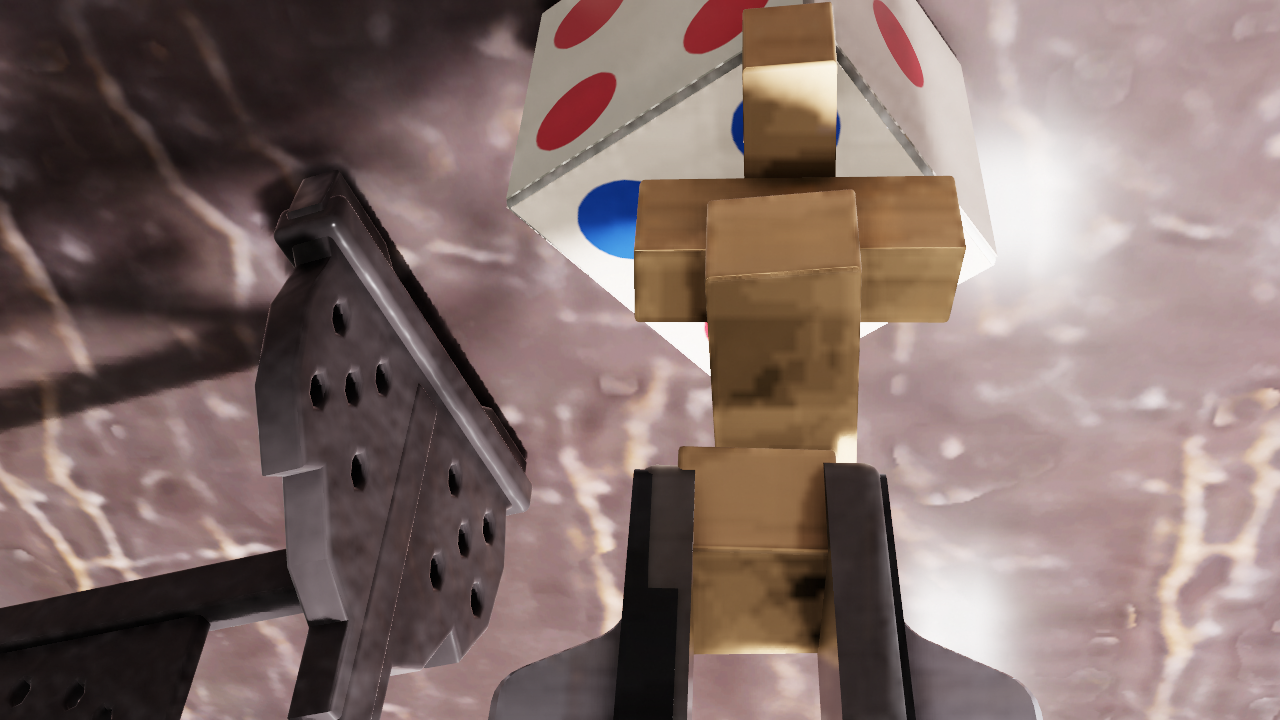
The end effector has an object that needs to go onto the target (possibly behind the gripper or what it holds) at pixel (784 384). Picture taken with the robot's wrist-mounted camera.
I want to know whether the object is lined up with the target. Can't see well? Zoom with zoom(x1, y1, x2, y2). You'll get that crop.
zoom(490, 110, 1100, 720)
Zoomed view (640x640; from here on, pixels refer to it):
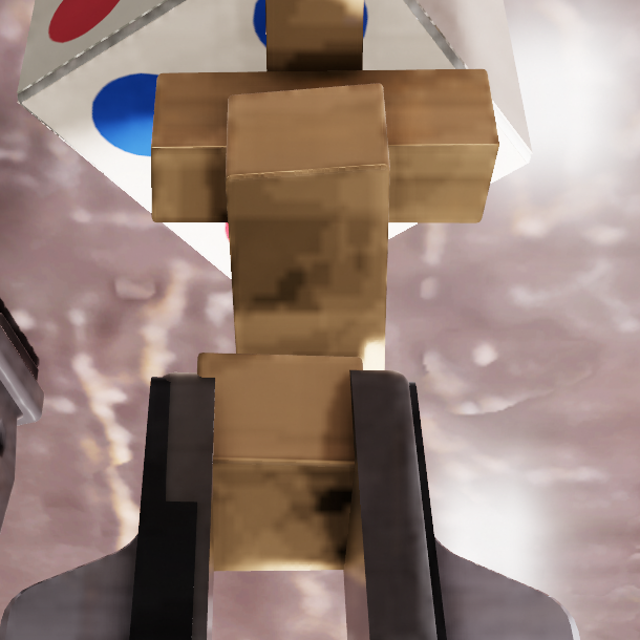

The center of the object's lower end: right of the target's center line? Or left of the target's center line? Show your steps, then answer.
Leading end at (282, 408), target at (308, 288)
Gap along the axis ≈ 13.6 mm
Pushed straight on, it lands at (281, 320)
Its miss has a component of 27.4 px left
Scale that way ≈ 8.58 px/mm
Offset = 27.4 / 8.58 = 3.2 mm
Answer: Left

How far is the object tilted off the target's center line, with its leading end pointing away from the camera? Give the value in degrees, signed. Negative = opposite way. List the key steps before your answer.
If it were straight, the object would be seen about 50° from end-on
It's seen about 50° from end-on
Its back end leans 50 - 50 = 0°
Answer: 0

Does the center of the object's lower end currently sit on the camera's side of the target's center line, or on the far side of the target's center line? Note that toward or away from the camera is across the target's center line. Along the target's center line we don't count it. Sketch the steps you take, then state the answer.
Leading end at (282, 408), target at (308, 288)
Gap along the axis ≈ 13.6 mm
Pushed straight on, it lands at (281, 320)
Its miss has a component of 31.5 px away from the camera
Scale that way ≈ 5.92 px/mm
Offset = 31.5 / 5.92 = 5.3 mm
Answer: Far side

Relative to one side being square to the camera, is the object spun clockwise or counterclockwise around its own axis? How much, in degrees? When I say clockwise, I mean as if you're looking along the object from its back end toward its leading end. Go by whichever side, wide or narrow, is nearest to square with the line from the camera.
1° counterclockwise

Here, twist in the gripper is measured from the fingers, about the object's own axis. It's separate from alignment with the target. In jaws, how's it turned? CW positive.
-3°

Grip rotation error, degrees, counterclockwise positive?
+3°

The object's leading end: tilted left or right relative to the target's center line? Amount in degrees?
0°
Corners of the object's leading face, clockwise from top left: (197, 351), (362, 347), (360, 463), (209, 465)
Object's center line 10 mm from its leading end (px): (283, 481)
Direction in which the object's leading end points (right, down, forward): [0.04, -0.71, 0.71]
